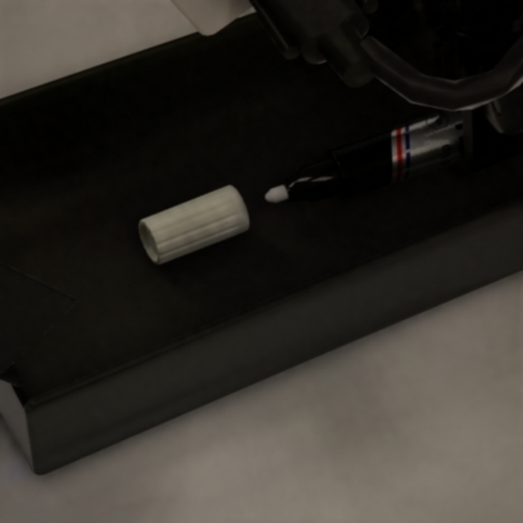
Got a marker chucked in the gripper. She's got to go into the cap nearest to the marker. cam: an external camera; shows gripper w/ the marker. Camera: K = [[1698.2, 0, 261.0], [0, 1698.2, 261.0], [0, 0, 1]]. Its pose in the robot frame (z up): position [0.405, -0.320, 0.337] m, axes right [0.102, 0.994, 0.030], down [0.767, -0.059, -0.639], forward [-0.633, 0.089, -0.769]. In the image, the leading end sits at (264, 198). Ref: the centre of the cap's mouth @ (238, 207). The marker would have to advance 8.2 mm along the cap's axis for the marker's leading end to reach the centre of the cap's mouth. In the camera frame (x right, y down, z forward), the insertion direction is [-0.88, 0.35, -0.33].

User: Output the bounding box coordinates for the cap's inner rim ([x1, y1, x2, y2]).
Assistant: [228, 188, 248, 227]
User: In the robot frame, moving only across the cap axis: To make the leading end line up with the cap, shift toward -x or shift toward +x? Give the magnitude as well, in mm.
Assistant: 0 mm
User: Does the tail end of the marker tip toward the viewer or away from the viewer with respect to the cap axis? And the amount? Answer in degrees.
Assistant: 6° toward
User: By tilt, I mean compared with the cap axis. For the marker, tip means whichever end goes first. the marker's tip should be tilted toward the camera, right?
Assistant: yes
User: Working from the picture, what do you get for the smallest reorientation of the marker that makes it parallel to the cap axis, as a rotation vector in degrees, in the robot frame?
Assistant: [-3, -1, 6]
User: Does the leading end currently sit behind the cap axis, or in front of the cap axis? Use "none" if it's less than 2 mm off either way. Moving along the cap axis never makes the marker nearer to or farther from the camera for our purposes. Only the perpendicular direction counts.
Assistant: none
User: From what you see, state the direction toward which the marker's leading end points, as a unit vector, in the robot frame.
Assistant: [0.29, -0.95, -0.06]
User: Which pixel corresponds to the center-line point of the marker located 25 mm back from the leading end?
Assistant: (346, 171)
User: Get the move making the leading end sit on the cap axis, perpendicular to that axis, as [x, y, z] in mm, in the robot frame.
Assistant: [-0.4, -0.1, 0.0]
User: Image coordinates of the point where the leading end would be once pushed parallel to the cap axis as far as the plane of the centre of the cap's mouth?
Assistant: (239, 208)
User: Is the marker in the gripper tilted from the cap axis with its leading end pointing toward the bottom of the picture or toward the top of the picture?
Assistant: Up
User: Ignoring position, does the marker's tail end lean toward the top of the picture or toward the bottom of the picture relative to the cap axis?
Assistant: Down
